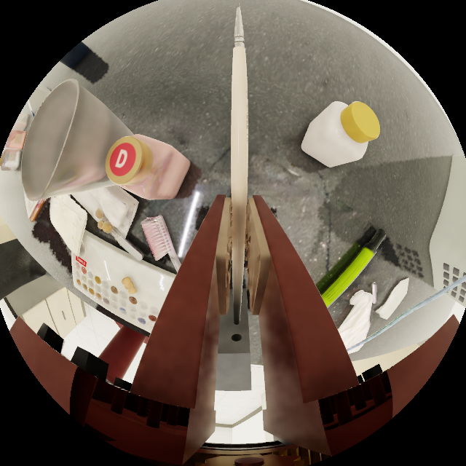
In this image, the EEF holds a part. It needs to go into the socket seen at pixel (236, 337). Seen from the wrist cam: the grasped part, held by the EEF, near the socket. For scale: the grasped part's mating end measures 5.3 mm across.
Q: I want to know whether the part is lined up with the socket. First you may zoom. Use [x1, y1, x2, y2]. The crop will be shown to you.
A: [190, 280, 290, 380]
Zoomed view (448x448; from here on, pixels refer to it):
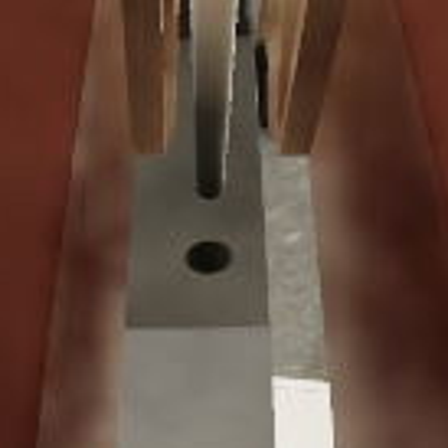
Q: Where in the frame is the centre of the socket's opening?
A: (208, 256)
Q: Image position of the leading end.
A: (209, 193)
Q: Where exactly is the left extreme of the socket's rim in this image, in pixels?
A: (185, 259)
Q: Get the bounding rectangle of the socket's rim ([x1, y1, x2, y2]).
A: [185, 240, 232, 273]
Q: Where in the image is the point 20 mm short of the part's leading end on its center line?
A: (211, 110)
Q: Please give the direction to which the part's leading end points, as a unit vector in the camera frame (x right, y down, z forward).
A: [0.00, 0.91, 0.42]
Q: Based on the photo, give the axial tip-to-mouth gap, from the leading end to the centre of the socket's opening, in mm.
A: 4.7
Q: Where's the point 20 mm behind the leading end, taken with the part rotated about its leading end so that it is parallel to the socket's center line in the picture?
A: (198, 88)
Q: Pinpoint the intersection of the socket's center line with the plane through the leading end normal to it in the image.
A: (206, 235)
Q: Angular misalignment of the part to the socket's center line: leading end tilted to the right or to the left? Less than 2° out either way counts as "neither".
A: Left
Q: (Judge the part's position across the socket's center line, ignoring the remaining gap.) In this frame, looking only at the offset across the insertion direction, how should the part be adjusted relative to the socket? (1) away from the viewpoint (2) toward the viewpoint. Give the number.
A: 2
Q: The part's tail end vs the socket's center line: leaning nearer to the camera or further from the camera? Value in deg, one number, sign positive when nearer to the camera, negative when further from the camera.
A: 14
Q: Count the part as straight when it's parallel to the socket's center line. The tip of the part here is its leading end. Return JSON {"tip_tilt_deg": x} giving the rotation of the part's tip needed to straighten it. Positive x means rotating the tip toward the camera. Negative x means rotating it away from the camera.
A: {"tip_tilt_deg": 14}
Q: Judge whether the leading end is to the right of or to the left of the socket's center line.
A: Right
